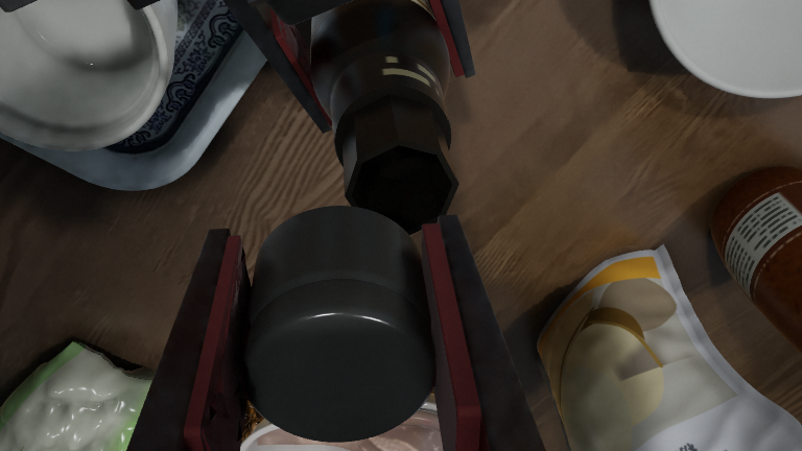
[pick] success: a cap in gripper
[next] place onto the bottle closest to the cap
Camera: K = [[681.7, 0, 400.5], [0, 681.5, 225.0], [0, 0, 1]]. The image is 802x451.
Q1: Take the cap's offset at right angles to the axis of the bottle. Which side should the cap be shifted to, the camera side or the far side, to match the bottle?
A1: The far side, 2 mm.

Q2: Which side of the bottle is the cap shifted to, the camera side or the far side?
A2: The camera side, 2 mm.

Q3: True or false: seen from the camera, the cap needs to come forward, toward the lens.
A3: False

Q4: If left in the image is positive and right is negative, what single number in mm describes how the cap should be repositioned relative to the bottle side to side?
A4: -14 mm

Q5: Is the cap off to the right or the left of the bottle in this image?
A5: The left
